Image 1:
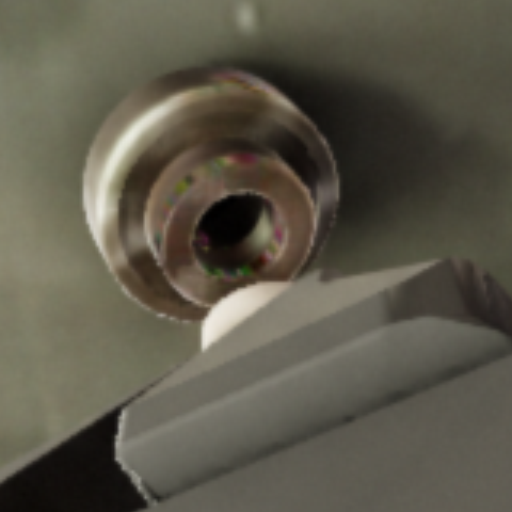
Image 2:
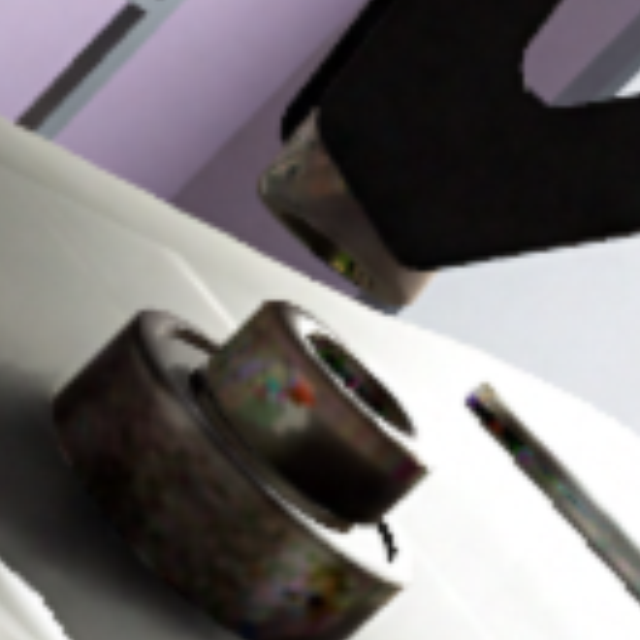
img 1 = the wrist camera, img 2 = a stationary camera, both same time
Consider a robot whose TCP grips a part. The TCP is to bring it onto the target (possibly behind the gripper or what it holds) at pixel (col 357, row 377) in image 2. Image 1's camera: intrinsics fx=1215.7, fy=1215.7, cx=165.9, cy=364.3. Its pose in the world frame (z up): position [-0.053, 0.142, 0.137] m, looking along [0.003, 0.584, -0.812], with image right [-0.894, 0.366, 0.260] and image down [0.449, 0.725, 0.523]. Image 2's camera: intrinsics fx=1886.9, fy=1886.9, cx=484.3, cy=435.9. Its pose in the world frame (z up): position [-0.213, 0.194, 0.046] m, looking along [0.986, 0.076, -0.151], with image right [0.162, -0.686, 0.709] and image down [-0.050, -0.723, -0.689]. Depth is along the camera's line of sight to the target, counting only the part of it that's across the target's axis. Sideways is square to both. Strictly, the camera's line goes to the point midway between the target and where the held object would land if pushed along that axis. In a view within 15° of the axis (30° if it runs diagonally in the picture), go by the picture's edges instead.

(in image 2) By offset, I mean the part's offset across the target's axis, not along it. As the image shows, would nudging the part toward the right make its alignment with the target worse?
No

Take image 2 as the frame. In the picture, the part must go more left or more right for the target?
More right

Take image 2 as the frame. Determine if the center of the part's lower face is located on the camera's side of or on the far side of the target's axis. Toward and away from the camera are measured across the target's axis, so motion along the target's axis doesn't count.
Far side

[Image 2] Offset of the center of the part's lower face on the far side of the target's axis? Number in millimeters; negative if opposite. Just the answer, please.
2.9

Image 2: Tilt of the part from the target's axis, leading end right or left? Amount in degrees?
Right, 6°

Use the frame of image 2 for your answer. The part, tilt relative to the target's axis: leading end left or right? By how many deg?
Right, 6°

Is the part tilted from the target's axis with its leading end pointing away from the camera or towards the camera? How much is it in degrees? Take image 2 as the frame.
Towards, 17°

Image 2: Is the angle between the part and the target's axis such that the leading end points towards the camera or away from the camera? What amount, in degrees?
Towards, 17°
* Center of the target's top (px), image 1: [240, 239]
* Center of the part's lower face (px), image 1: [270, 326]
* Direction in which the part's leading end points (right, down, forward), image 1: [-0.07, -0.73, 0.68]
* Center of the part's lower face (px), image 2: [328, 250]
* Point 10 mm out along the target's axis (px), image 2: [446, 289]
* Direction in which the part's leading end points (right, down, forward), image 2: [-0.61, 0.78, -0.12]
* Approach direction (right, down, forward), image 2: [-0.71, 0.69, 0.15]
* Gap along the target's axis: 5.2 mm
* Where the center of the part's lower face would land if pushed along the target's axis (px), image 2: [283, 295]
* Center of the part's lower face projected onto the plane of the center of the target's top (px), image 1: [255, 305]
